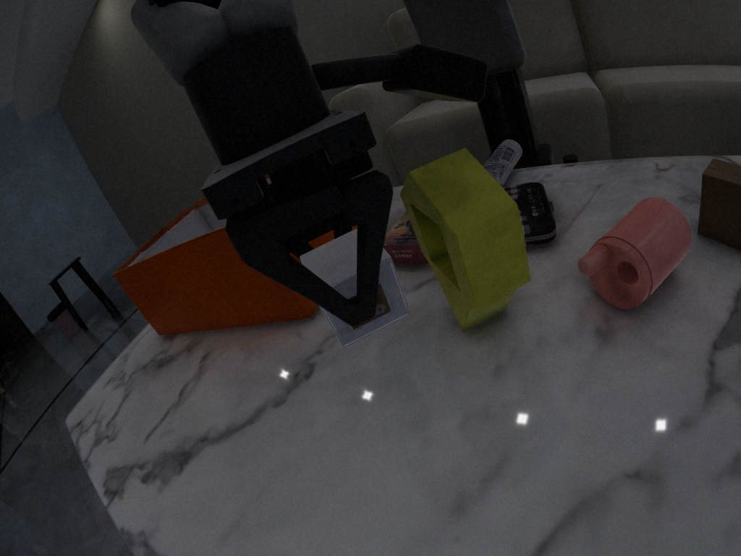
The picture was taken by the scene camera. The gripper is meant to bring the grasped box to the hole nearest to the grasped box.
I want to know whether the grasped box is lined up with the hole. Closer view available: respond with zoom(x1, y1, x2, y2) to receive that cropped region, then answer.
zoom(270, 170, 480, 380)
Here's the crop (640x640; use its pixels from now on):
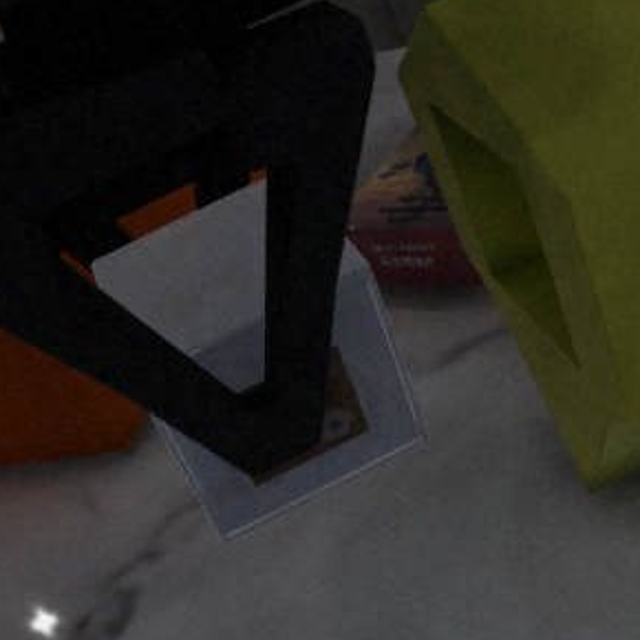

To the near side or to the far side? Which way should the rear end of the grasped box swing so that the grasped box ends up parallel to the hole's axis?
far side

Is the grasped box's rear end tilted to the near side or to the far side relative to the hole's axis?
near side

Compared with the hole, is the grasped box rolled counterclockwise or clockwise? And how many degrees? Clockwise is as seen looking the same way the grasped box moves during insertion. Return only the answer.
clockwise, 6°

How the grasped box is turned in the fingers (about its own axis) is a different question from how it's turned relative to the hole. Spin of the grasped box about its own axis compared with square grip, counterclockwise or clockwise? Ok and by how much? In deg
clockwise, 4°

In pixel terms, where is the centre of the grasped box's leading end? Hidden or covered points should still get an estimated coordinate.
(358, 300)

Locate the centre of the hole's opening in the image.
(502, 229)

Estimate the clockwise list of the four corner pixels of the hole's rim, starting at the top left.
(426, 100), (517, 169), (581, 371), (491, 275)

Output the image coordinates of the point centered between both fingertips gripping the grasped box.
(251, 393)

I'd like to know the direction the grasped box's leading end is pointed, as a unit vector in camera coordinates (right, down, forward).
[0.89, -0.44, 0.09]

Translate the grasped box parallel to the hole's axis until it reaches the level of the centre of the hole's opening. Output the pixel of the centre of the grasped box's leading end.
(502, 229)
